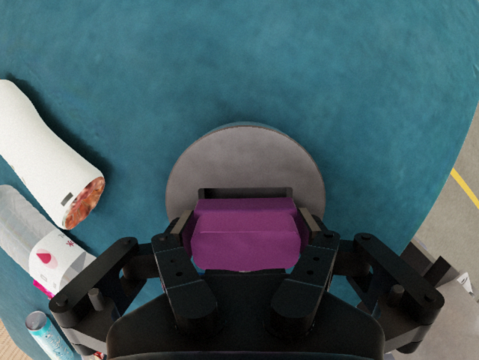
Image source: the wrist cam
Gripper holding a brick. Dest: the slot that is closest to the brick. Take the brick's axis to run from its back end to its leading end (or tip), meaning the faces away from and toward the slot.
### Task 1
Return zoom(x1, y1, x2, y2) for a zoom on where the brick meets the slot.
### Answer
zoom(160, 150, 310, 300)
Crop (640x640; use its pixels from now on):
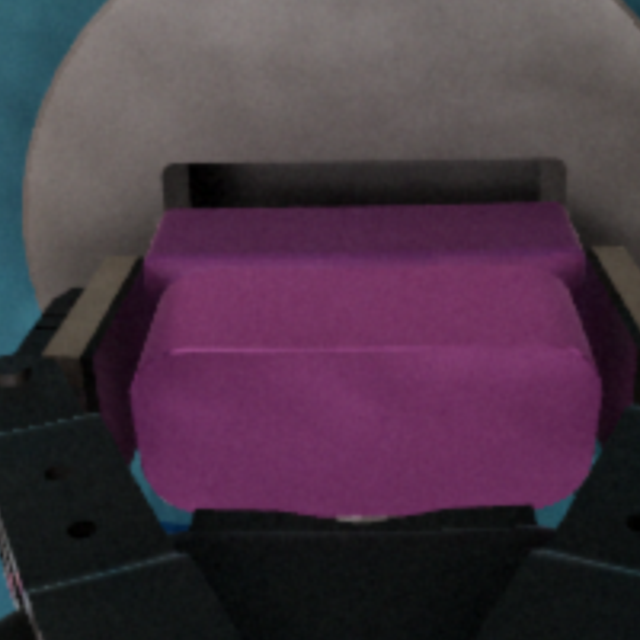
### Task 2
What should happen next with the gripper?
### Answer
Tilt the brick's back end 3.0° toward the viewer, pivoting on its leading end. Shift the brick 5.9 mm toward the viewer. Then push it straight in.
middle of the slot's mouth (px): [365, 254]
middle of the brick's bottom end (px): [364, 293]
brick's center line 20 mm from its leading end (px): [365, 361]
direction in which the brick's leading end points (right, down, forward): [0.02, -0.36, 0.93]
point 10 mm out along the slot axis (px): [365, 281]
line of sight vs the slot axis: 25.3°
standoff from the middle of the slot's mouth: 2.6 mm
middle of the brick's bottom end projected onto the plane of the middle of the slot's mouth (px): [364, 286]
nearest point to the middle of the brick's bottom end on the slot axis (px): [365, 261]
